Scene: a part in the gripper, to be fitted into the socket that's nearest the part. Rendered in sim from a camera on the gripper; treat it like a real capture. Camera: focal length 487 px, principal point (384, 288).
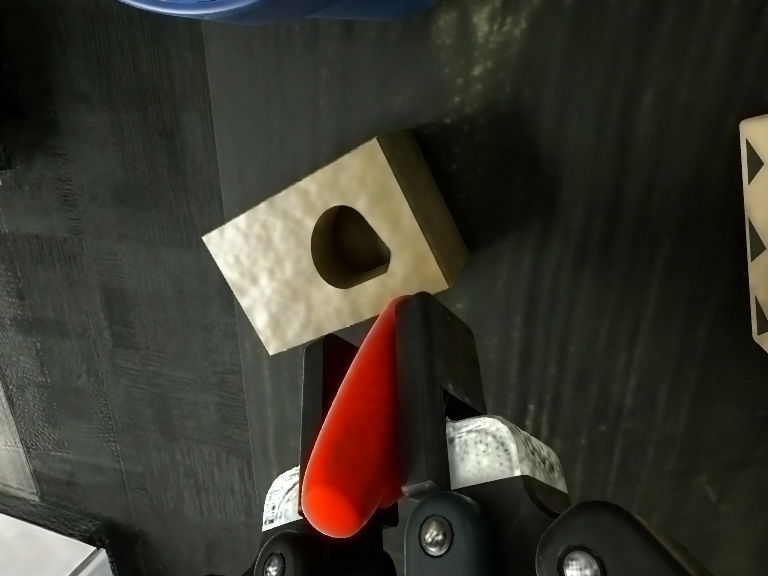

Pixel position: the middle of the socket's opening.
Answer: (347, 250)
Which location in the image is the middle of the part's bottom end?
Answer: (418, 333)
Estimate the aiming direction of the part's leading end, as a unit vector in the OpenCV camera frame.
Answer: [0.30, -0.49, 0.82]
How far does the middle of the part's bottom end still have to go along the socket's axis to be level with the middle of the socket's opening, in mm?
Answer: 13.3 mm
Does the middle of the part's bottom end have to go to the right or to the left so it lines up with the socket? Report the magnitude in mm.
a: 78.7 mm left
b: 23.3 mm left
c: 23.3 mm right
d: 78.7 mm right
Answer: b
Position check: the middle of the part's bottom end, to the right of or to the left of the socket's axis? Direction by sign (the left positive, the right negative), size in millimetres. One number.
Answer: -23.3
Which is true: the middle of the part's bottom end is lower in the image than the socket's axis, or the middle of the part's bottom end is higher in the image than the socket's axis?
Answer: Lower
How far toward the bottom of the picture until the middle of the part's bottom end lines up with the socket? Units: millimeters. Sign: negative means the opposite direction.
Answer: -14.6
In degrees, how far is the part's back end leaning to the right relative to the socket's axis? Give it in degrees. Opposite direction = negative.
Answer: 1
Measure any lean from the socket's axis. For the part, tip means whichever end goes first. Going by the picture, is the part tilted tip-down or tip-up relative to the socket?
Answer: tip-up
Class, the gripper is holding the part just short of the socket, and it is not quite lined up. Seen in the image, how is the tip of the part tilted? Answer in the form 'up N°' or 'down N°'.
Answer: up 9°
